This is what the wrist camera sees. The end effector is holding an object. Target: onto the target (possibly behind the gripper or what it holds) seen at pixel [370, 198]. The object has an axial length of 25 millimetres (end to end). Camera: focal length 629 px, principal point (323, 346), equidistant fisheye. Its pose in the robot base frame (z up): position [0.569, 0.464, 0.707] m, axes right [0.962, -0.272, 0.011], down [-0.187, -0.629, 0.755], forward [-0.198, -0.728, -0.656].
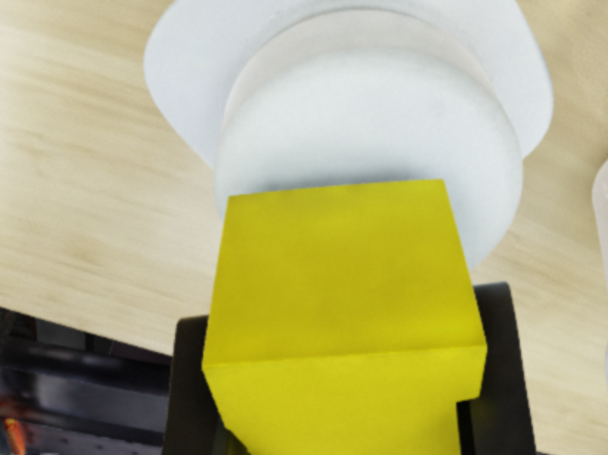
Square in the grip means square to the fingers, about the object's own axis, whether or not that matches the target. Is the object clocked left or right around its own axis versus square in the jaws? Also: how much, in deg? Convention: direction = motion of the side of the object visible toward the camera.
6 degrees right
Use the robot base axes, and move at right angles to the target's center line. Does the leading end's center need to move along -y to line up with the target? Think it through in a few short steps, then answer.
Move right ≈ 4.1 mm, along [0.98, -0.18, 0.00]
Move farther from the camera ≈ -7.1 mm, along [-0.18, -0.98, 0.00]
y: 4.1 × -0.18 + -7.1 × -0.98 = 6.2 mm
So: No
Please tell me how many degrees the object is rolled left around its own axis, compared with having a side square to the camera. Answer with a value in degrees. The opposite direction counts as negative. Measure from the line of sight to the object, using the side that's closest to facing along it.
2
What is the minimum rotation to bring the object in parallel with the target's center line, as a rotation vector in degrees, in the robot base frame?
[0, 0, 0]
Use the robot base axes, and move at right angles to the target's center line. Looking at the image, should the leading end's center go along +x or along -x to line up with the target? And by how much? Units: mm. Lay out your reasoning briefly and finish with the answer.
Move right ≈ 4.1 mm, along [0.98, -0.18, 0.00]
Move farther from the camera ≈ -7.1 mm, along [-0.18, -0.98, 0.00]
x: 4.1 × 0.98 + -7.1 × -0.18 = 5.3 mm
So: 5.3 mm +x
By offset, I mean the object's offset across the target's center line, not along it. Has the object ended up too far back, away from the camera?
Yes
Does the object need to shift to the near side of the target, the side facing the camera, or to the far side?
near
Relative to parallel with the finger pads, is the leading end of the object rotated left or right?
Left
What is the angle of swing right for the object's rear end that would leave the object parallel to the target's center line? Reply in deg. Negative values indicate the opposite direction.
0
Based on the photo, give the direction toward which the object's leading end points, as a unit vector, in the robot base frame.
[0.00, 0.01, -1.00]
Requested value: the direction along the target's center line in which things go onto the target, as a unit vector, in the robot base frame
[0.00, 0.00, -1.00]
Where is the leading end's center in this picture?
(343, 265)
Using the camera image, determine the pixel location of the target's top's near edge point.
(360, 51)
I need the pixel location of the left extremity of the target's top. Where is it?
(214, 212)
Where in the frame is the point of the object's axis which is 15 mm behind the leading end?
(348, 356)
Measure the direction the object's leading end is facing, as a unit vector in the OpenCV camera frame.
[-0.01, -0.76, 0.65]
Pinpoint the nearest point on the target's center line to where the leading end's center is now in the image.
(372, 218)
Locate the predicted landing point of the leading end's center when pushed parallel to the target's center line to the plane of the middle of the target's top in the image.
(342, 244)
